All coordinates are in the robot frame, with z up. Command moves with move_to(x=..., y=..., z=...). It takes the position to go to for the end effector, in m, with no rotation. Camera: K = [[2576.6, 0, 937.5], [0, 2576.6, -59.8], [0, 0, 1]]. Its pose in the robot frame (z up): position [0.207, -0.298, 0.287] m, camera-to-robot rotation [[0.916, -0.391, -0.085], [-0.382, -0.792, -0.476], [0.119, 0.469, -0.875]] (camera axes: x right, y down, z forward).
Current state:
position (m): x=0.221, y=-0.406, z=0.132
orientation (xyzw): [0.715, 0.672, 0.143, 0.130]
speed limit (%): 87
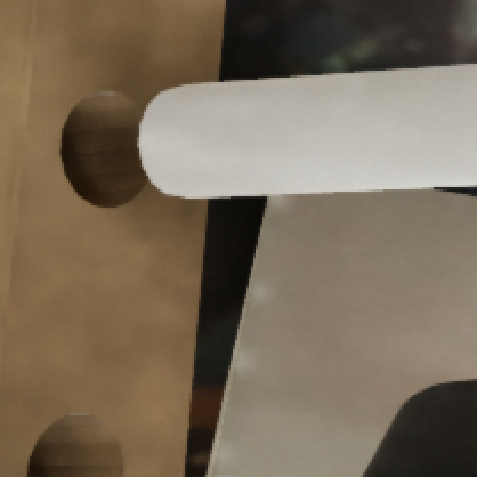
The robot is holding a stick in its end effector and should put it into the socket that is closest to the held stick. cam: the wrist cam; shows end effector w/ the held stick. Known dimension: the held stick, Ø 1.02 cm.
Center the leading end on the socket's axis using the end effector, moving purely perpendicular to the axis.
move_to(x=0.221, y=-0.406, z=0.132)
